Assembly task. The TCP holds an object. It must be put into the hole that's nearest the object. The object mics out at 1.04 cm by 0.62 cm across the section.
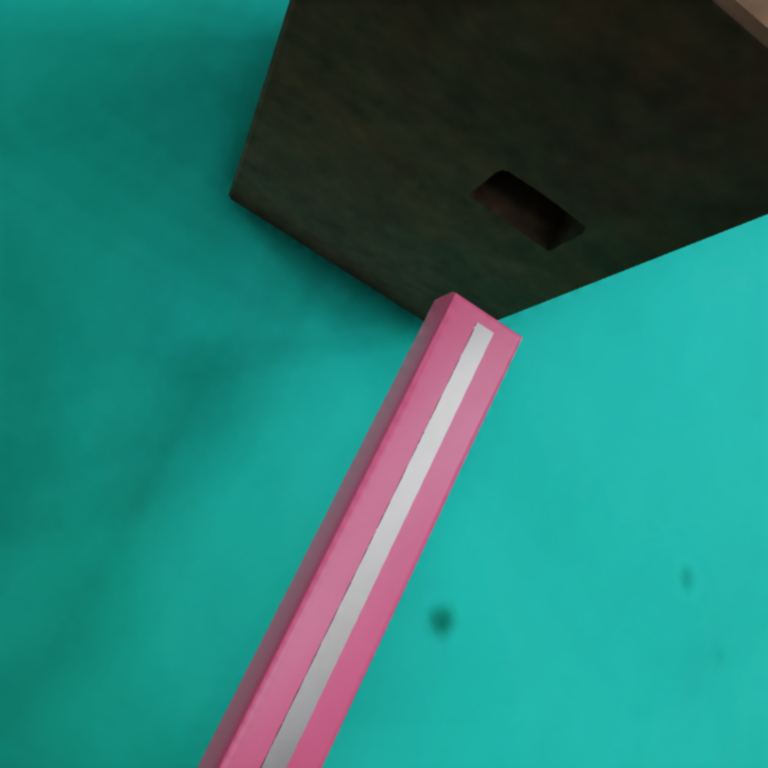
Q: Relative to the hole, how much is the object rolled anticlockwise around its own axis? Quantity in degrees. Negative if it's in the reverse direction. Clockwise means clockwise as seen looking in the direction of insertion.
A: -2

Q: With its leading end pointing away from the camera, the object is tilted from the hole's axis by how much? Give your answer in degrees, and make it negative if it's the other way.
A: 0

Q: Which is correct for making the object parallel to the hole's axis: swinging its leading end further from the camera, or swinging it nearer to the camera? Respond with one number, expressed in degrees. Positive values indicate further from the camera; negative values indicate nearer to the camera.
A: 0

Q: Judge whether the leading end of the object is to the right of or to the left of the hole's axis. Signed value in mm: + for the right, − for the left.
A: 0.5

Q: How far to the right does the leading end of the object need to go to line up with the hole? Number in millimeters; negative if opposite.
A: -0.5

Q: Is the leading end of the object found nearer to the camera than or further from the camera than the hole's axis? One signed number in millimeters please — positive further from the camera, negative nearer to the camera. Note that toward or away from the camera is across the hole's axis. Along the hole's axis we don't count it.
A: -5.3

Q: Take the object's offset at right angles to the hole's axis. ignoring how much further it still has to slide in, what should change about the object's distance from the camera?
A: make it farther
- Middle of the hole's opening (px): (527, 211)
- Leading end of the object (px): (479, 317)
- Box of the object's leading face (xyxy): [434, 289, 526, 342]
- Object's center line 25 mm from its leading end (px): (388, 504)
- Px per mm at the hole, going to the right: 7.4
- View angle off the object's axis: 68 degrees
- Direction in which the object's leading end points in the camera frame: [0.44, -0.87, 0.24]
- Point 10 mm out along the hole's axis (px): (497, 272)
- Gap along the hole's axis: 19.1 mm
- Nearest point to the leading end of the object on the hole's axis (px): (469, 330)
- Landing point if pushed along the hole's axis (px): (541, 192)
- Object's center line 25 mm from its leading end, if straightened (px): (387, 504)
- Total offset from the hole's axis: 5.3 mm
